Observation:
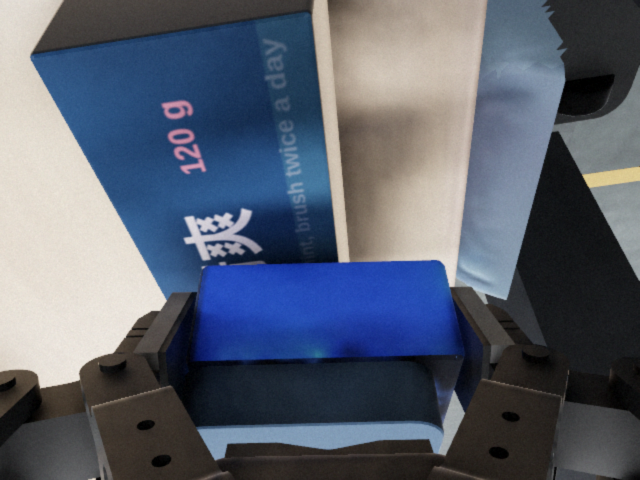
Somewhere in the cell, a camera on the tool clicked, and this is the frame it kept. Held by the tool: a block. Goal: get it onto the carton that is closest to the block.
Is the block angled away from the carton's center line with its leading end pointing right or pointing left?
Right

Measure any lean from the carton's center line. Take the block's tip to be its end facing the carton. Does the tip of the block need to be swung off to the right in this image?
No.

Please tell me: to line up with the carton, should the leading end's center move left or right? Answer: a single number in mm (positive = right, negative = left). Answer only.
-19.6

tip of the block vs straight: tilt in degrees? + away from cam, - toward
+5°

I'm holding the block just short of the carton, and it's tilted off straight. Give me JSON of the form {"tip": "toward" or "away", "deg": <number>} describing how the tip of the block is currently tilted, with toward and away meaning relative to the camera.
{"tip": "away", "deg": 5}

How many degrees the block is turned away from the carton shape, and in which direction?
5° clockwise

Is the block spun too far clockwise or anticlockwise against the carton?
clockwise

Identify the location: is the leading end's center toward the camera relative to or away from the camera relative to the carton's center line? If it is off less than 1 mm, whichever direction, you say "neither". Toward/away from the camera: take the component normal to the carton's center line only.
Away

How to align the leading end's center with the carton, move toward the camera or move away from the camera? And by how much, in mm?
Toward, 12.6 mm

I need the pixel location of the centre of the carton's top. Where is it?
[251, 283]

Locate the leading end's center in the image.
[321, 331]

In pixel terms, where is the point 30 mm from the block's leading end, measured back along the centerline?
[323, 425]

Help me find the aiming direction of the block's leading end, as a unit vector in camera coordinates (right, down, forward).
[-0.02, -0.71, 0.70]

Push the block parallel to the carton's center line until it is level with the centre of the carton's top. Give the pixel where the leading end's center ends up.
[318, 302]

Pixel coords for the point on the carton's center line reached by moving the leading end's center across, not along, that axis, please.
[252, 314]
